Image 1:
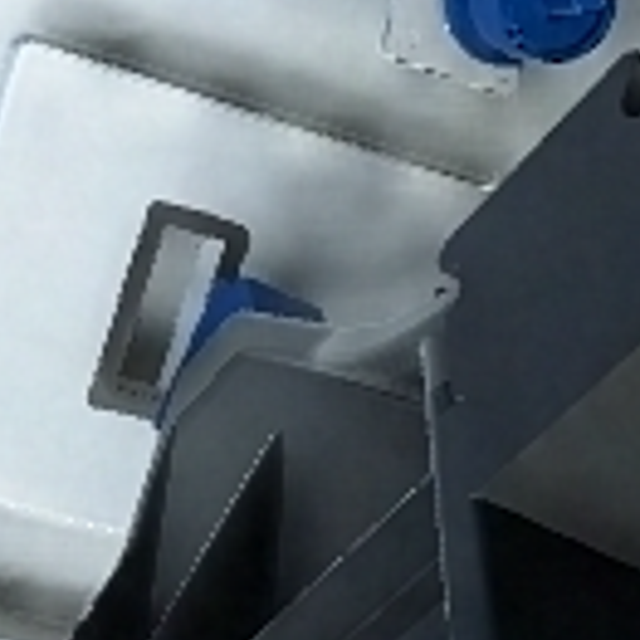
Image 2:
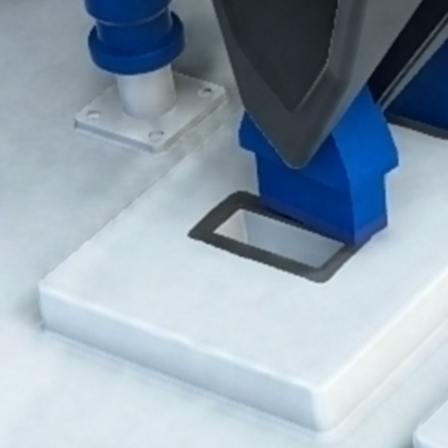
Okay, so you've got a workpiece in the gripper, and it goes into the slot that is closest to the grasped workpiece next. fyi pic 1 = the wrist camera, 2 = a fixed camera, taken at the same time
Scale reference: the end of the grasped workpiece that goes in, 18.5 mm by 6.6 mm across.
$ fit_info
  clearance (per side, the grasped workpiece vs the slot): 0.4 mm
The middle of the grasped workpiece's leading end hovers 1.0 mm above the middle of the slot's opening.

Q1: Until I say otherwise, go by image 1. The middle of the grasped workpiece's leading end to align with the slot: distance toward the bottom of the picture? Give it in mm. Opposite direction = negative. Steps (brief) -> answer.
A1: Leading end at (210, 361), slot at (170, 315)
Gap along the axis ≈ 1.0 mm
Pushed straight in, it lands at (208, 360)
Its miss has a component of 46.5 px toward the bottom of the picture
Scale that way ≈ 8.72 px/mm
Offset = 46.5 / 8.72 = 5.3 mm
Final answer: -5.3
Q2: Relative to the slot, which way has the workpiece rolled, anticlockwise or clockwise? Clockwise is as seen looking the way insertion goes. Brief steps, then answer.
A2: Across its leading end, its midline runs from (176, 436) to (244, 287)
Matched to the slot, that would run from (185, 439) to (235, 283)
So it's rolled about 7° clockwise
Final answer: clockwise
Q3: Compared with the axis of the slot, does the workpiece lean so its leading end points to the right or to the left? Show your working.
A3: Leading end at (210, 361)
10 mm back along its center line: (238, 380)
If it were straight, that would be at (231, 378)
The difference has a component of 6.6 px to the right
At about 9.06 px/mm, that's 6.6 / 9.06 = 0.7 mm
Its rear end leans asin(0.7 / 10) = 4° that way, so its leading end points to the left
Final answer: left
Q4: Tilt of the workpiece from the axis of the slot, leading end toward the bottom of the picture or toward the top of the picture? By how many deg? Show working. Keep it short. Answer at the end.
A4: Leading end at (210, 361)
10 mm back along its center line: (238, 380)
If it were straight, that would be at (231, 378)
The difference has a component of 2.5 px toward the bottom of the picture
At about 9.17 px/mm, that's 2.5 / 9.17 = 0.3 mm
Its rear end leans asin(0.3 / 10) = 2° that way, so its leading end points toward the top of the picture
Final answer: 2° up
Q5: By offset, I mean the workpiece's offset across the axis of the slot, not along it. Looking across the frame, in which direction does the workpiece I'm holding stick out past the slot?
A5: To the right.
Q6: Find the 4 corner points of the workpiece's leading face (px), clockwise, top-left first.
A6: (219, 275), (269, 298), (202, 446), (151, 426)
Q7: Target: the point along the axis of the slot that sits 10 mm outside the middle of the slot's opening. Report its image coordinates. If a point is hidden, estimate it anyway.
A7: (189, 329)
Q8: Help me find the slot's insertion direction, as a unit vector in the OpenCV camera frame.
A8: [-0.22, -0.12, 0.97]
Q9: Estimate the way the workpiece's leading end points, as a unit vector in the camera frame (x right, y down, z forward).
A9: [-0.29, -0.14, 0.95]
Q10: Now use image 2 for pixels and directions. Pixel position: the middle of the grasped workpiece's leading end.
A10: (323, 214)
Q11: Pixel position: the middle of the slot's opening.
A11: (278, 235)
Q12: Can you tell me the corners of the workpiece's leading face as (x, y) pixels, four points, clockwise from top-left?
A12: (259, 202), (292, 182), (388, 225), (355, 246)
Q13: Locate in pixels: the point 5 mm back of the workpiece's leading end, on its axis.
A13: (320, 183)
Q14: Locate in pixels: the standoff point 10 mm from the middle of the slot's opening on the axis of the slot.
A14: (268, 176)
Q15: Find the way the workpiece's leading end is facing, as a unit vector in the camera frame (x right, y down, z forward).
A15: [0.09, 0.81, 0.58]
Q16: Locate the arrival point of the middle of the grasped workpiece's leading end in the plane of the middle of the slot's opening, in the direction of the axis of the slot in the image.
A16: (324, 220)
